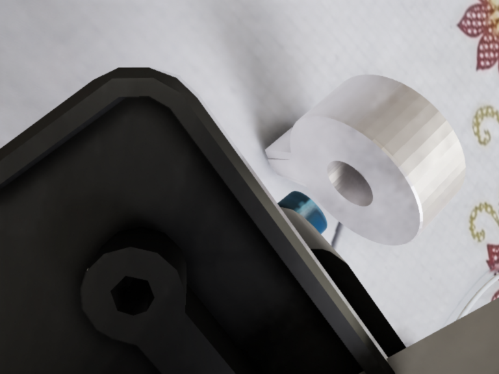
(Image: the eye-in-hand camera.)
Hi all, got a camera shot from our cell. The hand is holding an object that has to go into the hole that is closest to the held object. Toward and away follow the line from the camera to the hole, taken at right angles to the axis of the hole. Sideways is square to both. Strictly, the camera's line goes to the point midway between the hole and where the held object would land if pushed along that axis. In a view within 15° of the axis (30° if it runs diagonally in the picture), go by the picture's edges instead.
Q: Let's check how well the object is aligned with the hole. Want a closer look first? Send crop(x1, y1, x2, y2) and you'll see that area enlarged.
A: crop(260, 110, 400, 250)
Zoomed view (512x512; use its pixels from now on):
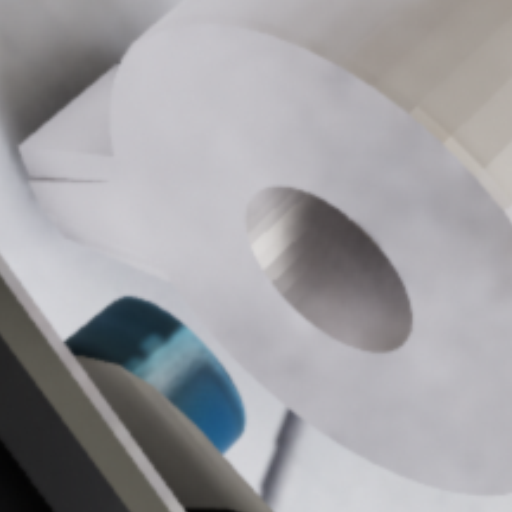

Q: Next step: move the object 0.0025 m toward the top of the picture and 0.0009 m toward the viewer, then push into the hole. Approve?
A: No. That move goes the wrong way. Move the object 0.0025 m toward the bottom of the picture and 0.0009 m toward the viewer. Then push it straight in.

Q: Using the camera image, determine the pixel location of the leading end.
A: [178, 367]

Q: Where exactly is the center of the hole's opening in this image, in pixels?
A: [326, 270]

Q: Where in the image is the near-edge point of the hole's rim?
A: [367, 233]

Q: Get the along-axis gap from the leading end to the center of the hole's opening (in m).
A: 0.0152 m

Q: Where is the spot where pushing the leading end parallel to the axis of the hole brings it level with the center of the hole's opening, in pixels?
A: [300, 252]

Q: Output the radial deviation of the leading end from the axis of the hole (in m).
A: 0.0027 m
